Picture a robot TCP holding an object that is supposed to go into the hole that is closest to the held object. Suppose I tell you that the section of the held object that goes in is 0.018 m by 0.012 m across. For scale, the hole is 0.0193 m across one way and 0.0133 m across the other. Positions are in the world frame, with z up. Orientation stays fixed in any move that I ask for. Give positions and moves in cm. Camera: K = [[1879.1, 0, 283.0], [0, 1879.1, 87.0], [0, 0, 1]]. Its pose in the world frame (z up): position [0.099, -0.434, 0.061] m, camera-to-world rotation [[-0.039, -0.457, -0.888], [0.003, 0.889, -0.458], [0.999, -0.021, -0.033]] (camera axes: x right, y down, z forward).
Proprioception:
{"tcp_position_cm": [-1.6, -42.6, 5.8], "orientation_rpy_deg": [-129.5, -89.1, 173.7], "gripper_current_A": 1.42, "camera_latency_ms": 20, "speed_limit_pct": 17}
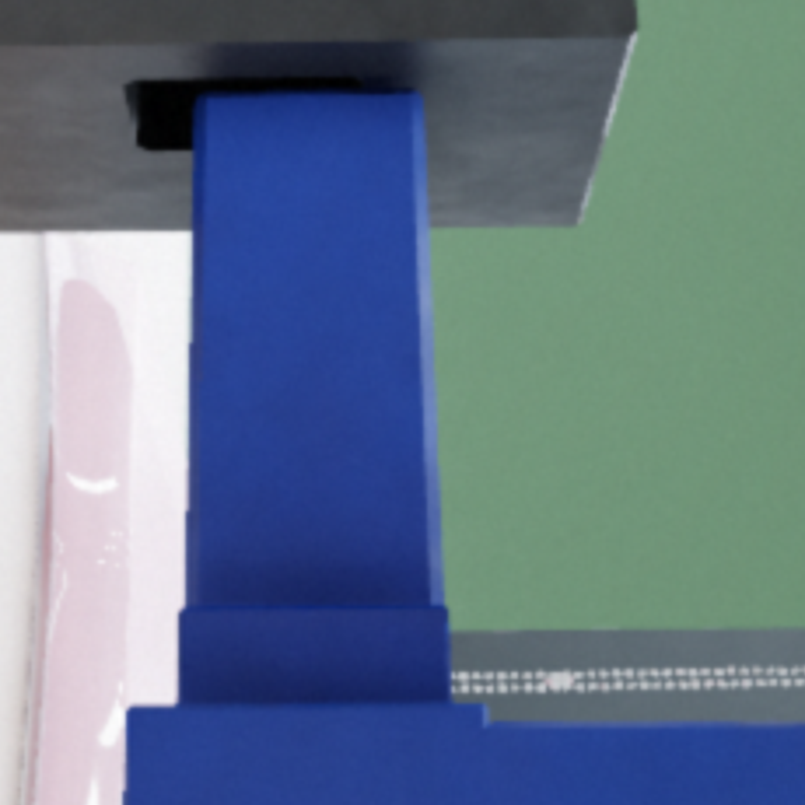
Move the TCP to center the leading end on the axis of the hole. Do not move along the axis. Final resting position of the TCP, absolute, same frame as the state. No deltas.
[-1.8, -42.6, 5.3]
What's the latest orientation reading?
[-129.5, -89.1, 173.7]
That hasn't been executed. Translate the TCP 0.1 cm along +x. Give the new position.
[-1.5, -42.6, 5.8]
